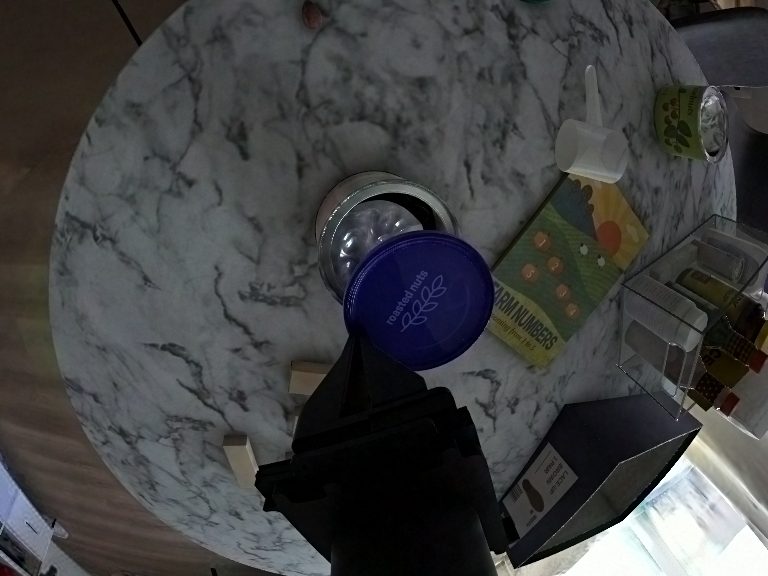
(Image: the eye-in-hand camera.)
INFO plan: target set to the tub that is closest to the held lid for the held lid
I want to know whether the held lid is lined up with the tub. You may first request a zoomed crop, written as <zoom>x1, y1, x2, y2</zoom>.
<zoom>210, 60, 520, 370</zoom>
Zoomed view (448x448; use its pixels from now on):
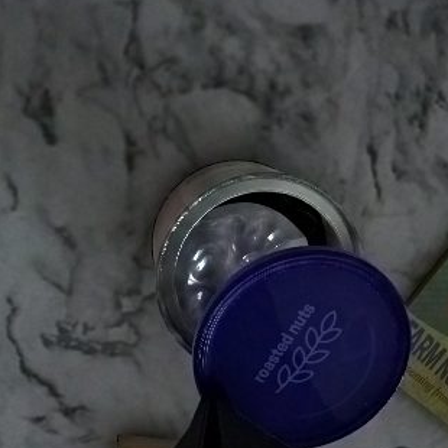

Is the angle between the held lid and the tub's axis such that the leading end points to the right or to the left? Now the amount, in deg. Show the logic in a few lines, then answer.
Leading end at [303, 353]
10 mm back along its center line: [309, 365]
If it were straight, that would be at [311, 364]
The difference has a component of 2.1 px to the left
At about 2.53 px/mm, that's 2.1 / 2.53 = 0.8 mm
Its back end leans asin(0.8 / 10) = 5° that way, so its leading end points to the right
Final answer: Right, 5 degrees

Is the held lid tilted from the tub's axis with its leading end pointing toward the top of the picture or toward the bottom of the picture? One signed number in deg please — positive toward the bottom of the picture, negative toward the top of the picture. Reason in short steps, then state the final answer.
Leading end at [303, 353]
10 mm back along its center line: [309, 365]
If it were straight, that would be at [311, 364]
The difference has a component of 0.1 px toward the bottom of the picture
At about 2.35 px/mm, that's 0.1 / 2.35 = 0.0 mm
Its back end leans asin(0.0 / 10) = 0° that way
Final answer: 0

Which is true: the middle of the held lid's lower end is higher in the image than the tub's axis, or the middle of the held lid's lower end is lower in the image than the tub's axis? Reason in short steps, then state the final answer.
Leading end at [303, 353], tub at [264, 280]
Gap along the axis ≈ 13.9 mm
Pushed straight on, it lands at [293, 338]
Its miss has a component of 60.6 px toward the bottom of the picture
Scale that way ≈ 2.3 px/mm
Offset = 60.6 / 2.3 = 26.3 mm
Final answer: Lower

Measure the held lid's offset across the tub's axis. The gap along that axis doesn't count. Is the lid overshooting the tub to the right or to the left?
right
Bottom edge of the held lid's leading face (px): [298, 442]
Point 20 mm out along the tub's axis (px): [277, 297]
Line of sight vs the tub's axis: 23 degrees
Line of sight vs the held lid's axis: 30 degrees
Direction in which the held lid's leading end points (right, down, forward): [-0.13, -0.41, 0.90]
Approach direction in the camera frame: [-0.21, -0.40, 0.89]
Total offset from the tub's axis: 29.3 mm
